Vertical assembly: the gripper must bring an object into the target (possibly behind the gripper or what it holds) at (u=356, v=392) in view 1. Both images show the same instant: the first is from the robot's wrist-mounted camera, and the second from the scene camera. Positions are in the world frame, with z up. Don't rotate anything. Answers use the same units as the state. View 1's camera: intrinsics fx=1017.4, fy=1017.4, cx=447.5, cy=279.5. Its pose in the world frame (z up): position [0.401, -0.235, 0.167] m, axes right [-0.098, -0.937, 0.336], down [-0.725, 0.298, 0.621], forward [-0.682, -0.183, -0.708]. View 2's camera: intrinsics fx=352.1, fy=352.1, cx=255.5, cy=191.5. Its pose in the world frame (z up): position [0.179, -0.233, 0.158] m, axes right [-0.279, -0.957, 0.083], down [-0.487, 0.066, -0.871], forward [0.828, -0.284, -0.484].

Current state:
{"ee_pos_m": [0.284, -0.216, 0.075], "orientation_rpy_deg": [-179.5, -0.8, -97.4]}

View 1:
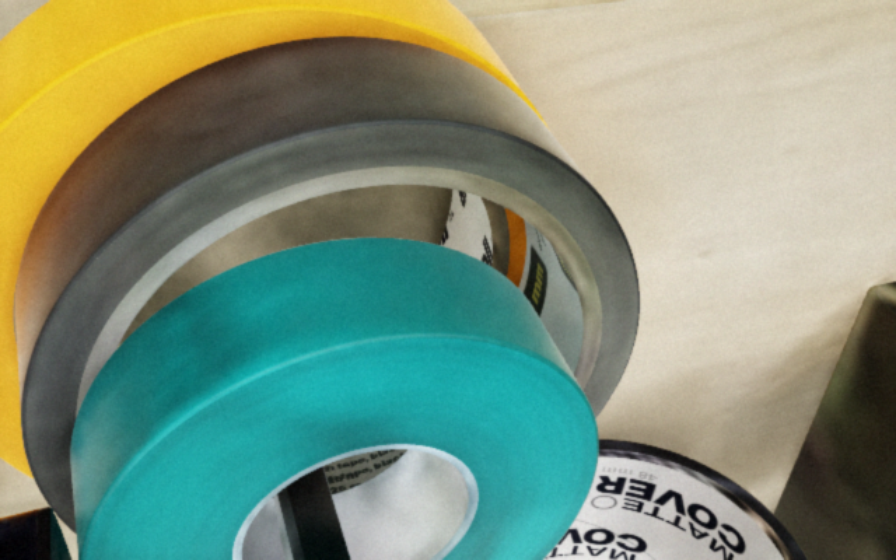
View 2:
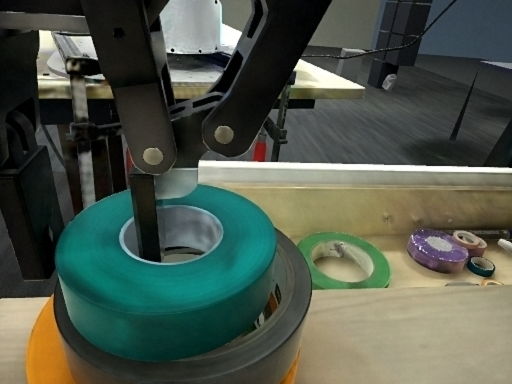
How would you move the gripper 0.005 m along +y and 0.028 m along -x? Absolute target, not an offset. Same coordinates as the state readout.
[0.256, -0.211, 0.075]
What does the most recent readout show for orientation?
[-179.5, -0.8, -97.4]
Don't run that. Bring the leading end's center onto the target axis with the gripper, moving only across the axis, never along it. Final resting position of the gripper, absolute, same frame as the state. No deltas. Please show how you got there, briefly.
Now at [0.284, -0.216, 0.075]
Move by [0.004, -0.006, 0.000]
x: 0.284 + 0.004 = 0.288
y: -0.216 - 0.006 = -0.222
z: 0.075 + 0.000 = 0.075
Answer: [0.288, -0.222, 0.075]
